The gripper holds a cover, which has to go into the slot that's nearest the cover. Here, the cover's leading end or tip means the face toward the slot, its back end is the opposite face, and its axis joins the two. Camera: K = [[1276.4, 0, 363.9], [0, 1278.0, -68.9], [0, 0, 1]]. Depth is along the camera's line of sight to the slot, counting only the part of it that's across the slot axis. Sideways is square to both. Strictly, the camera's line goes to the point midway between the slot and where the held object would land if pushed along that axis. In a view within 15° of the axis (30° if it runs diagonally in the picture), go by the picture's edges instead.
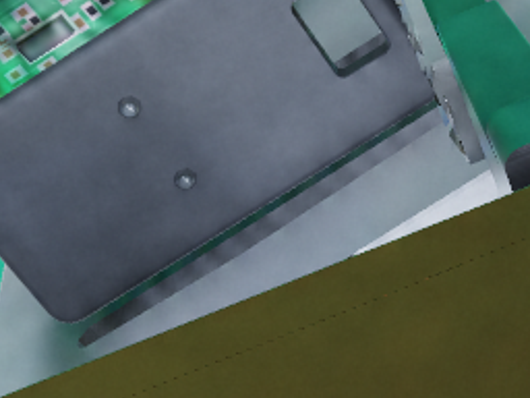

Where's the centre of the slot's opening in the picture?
(268, 225)
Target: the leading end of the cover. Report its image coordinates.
(256, 211)
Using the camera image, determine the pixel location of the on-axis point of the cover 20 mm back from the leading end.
(177, 108)
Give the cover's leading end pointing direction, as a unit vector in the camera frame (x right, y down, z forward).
[0.53, 0.79, 0.30]
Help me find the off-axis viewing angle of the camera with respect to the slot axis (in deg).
59
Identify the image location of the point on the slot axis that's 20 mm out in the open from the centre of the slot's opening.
(187, 132)
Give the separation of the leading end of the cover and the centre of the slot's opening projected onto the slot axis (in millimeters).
3
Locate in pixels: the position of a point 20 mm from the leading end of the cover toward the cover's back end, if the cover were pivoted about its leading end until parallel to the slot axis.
(174, 117)
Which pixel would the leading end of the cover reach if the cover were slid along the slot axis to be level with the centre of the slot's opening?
(266, 223)
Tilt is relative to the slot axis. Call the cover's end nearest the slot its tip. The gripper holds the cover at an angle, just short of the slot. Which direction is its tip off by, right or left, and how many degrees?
Left, 3 degrees
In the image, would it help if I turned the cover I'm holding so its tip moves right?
Yes
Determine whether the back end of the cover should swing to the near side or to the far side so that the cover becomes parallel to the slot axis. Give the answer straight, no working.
near side
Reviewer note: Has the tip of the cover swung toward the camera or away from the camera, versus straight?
The tip has swung 5° toward the camera.
